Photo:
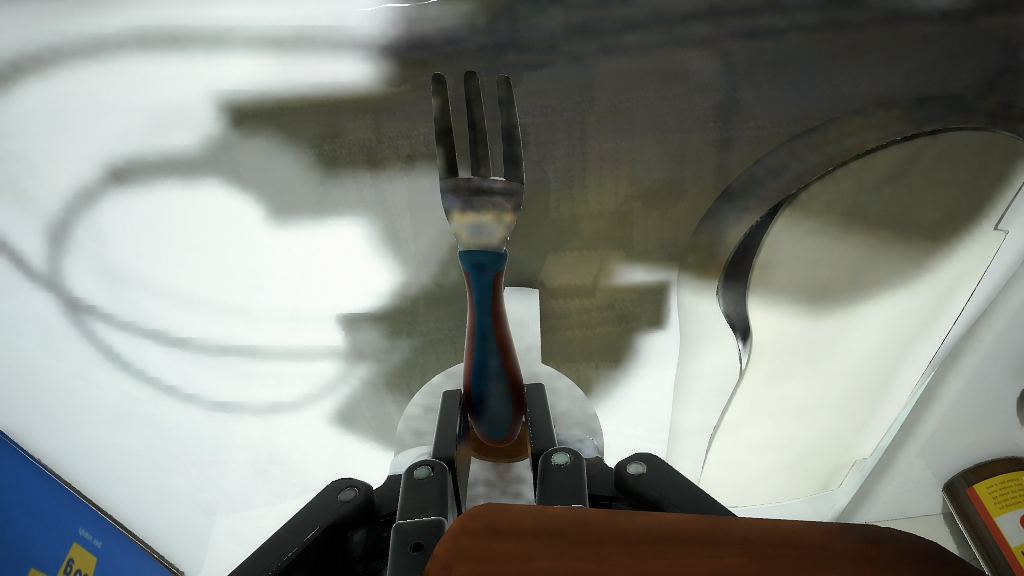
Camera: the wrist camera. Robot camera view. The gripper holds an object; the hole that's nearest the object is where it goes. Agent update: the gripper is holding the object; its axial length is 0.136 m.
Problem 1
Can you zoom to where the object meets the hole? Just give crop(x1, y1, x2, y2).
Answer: crop(330, 260, 580, 510)
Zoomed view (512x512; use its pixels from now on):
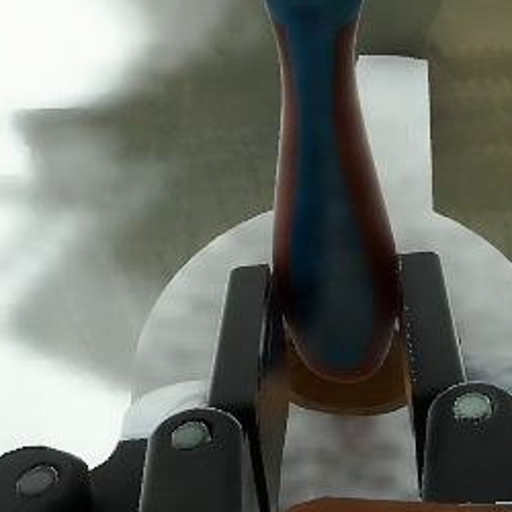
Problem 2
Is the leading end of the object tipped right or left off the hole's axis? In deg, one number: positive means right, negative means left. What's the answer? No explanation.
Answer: 0
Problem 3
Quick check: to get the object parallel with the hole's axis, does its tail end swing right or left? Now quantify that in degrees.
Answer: 0 degrees
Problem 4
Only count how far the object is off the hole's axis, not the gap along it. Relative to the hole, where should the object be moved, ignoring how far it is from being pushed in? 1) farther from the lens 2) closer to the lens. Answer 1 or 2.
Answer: 1
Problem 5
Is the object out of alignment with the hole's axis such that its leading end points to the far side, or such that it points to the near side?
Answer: Near side
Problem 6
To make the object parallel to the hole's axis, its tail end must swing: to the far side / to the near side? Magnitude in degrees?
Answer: 3 degrees to the near side
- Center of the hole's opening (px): (345, 365)
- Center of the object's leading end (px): (343, 373)
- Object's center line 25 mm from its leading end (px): (337, 284)
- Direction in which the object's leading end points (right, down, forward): [0.02, 0.73, 0.69]
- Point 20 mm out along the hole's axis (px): (342, 301)
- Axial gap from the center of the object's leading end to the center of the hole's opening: 3 mm
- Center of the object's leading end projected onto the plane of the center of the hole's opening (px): (344, 383)
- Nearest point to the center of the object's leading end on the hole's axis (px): (345, 356)
